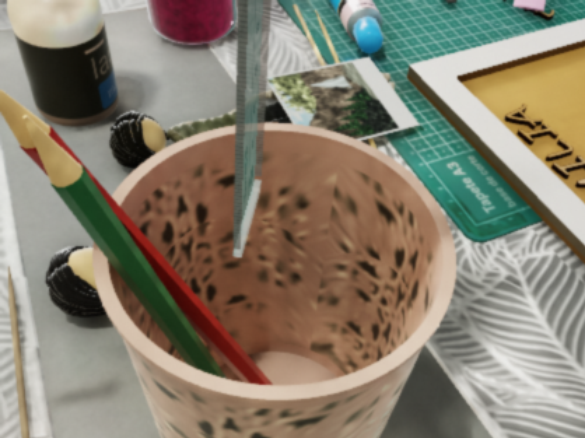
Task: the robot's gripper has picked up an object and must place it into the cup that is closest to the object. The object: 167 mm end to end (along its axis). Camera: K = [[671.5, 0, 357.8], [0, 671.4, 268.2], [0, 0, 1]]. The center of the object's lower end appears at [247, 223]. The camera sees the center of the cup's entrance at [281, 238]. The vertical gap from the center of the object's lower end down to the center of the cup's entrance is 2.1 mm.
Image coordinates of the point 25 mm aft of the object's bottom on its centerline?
[250, 142]
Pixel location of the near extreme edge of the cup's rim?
[281, 386]
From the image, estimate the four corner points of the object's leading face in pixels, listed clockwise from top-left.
[254, 188], [260, 189], [240, 261], [233, 260]
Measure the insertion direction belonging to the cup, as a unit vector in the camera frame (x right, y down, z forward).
[-0.12, 0.62, 0.77]
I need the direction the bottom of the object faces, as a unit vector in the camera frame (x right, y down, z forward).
[-0.14, 0.70, 0.70]
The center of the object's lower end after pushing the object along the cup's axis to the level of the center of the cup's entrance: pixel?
[247, 228]
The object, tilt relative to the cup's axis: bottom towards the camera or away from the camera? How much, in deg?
6° towards
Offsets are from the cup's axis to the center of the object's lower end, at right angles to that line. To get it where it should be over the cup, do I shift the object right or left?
right
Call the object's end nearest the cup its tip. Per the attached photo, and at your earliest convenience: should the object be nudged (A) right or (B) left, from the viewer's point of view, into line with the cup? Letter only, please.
A
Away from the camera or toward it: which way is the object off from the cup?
away
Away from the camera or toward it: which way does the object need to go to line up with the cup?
toward
